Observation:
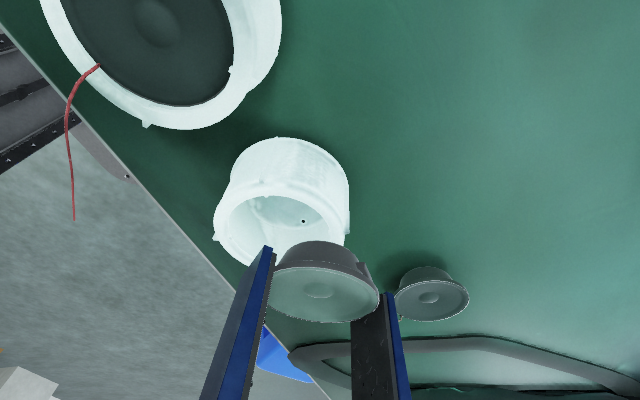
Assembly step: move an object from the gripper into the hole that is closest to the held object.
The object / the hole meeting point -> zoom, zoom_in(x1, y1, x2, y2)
zoom_in(180, 110, 470, 400)
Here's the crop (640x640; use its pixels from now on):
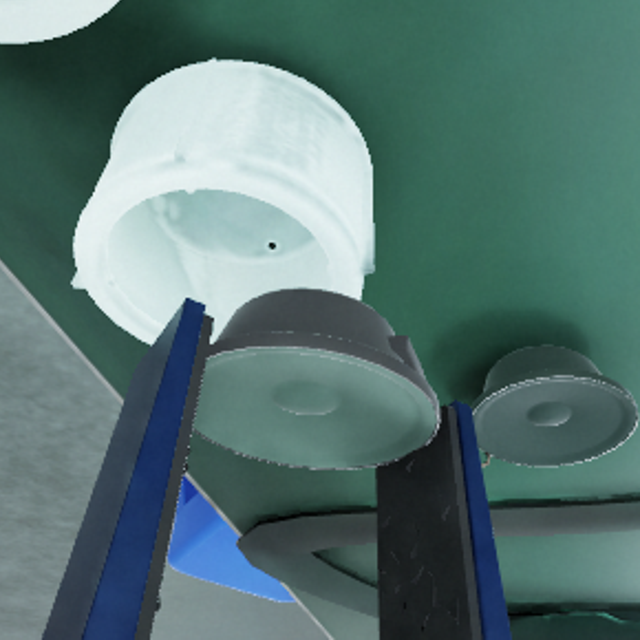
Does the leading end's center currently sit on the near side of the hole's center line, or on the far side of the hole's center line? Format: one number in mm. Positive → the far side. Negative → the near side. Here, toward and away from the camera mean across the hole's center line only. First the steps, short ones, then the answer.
Leading end at (312, 328), hole at (217, 279)
Gap along the axis ≈ 7.8 mm
Pushed straight in, it lands at (314, 300)
Its miss has a component of 6.9 px to the far side
Scale that way ≈ 3.08 px/mm
Offset = 6.9 / 3.08 = 2.2 mm
So: 2.2
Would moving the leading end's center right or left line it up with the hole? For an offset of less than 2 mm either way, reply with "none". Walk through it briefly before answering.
Leading end at (312, 328), hole at (217, 279)
Gap along the axis ≈ 7.8 mm
Pushed straight in, it lands at (314, 300)
Its miss has a component of 99.2 px right
Scale that way ≈ 4.58 px/mm
Offset = 99.2 / 4.58 = 21.7 mm
So: left
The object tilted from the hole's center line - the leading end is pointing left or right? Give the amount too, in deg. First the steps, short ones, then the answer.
Leading end at (312, 328)
10 mm back along its center line: (307, 371)
If it were straight, that would be at (309, 368)
The difference has a component of 0.8 px left
At about 4.98 px/mm, that's 0.8 / 4.98 = 0.2 mm
Its rear end leans asin(0.2 / 10) = 1° that way, so its leading end points right
So: 1° right
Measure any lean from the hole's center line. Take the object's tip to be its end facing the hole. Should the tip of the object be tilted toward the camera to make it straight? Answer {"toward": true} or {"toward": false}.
{"toward": false}
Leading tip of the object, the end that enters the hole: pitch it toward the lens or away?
Away
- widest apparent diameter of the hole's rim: 231 px
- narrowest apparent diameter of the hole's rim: 156 px
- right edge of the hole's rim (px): (331, 296)
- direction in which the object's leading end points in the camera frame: [0.10, -0.72, 0.68]
